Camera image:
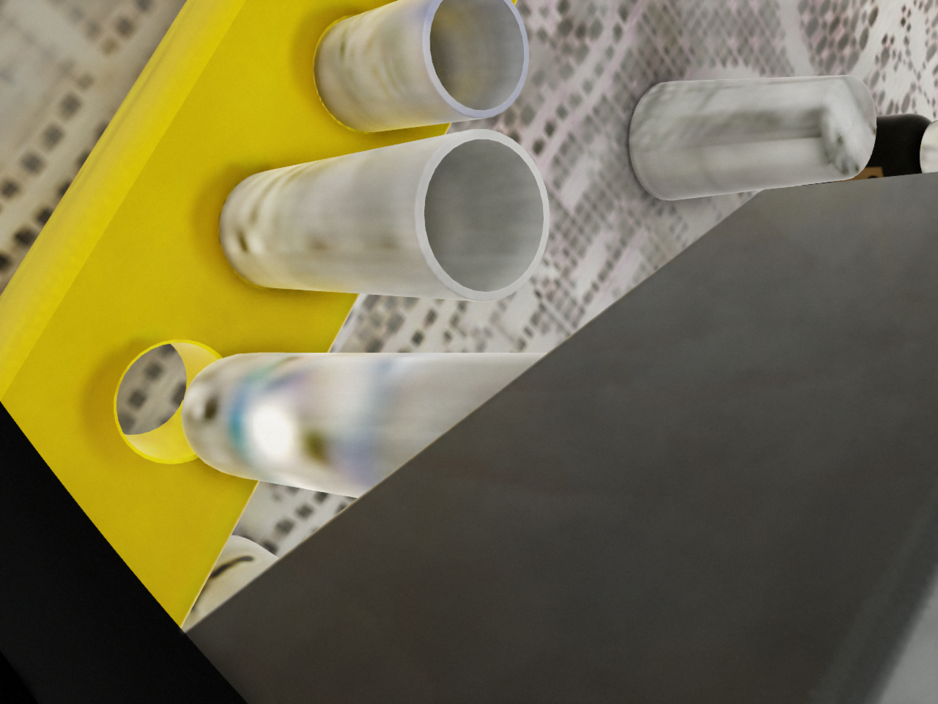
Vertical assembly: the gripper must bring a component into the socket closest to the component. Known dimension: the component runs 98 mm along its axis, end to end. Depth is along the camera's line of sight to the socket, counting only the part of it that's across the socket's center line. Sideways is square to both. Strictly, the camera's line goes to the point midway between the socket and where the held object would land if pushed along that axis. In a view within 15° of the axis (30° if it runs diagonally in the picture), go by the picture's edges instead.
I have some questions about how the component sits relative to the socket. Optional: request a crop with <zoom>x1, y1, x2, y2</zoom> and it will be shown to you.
<zoom>40, 184, 560, 704</zoom>
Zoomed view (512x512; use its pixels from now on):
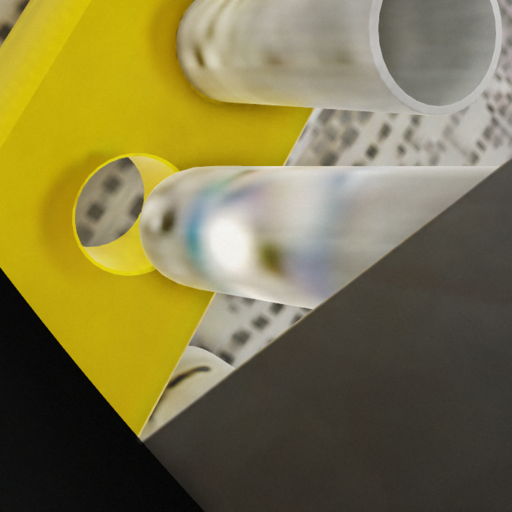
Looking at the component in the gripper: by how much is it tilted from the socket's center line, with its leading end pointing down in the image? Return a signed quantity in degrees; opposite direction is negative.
10
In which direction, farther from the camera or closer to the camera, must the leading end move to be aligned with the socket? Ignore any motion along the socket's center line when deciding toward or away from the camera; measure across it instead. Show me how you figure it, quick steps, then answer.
Leading end at [177, 224], socket at [135, 214]
Gap along the axis ≈ 5.9 mm
Pushed straight in, it lands at [160, 217]
Its miss has a component of 23.1 px farther from the camera
Scale that way ≈ 6.86 px/mm
Offset = 23.1 / 6.86 = 3.4 mm
Answer: closer
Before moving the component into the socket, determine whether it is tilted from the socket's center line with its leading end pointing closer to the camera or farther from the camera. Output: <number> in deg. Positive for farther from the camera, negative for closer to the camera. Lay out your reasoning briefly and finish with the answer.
Leading end at [177, 224]
30 mm back along its center line: [330, 238]
If it were straight, that would be at [288, 271]
The difference has a component of 28.4 px farther from the camera
At about 7.6 px/mm, that's 28.4 / 7.6 = 3.7 mm
Its tail end leans asin(3.7 / 30) = 7° that way, so its leading end points closer to the camera
Answer: -7
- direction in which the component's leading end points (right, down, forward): [-0.75, -0.01, 0.66]
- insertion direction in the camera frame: [-0.61, -0.12, 0.78]
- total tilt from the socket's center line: 12°
